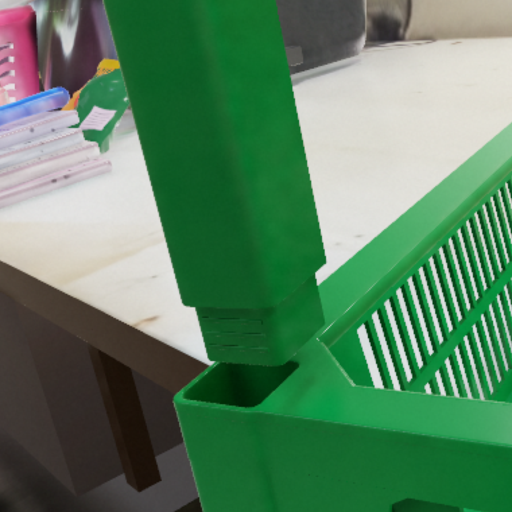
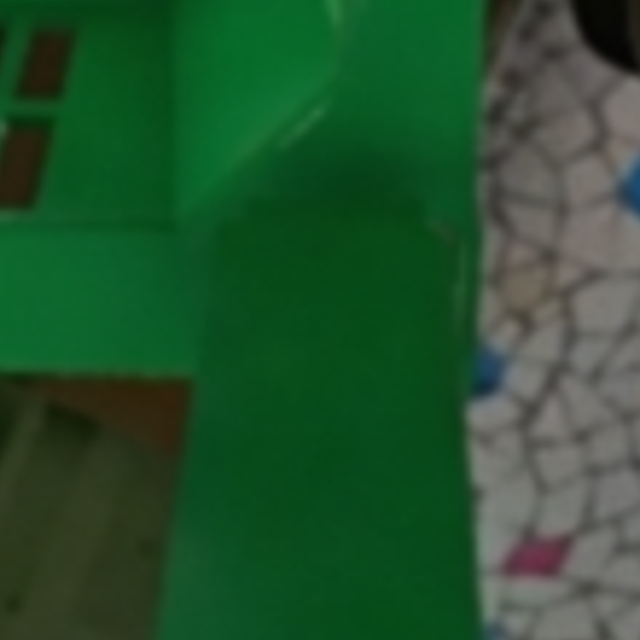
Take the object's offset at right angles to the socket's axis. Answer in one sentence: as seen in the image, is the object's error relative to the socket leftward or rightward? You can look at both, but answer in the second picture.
Its error is leftward.

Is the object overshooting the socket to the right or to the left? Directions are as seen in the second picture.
left

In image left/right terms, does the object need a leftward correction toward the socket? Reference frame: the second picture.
No

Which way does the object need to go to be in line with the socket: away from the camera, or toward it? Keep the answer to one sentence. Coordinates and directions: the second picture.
It needs to go away from the camera.

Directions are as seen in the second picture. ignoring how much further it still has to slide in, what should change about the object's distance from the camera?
make it farther

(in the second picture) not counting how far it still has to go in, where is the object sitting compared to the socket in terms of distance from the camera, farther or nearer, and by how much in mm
nearer, 5 mm
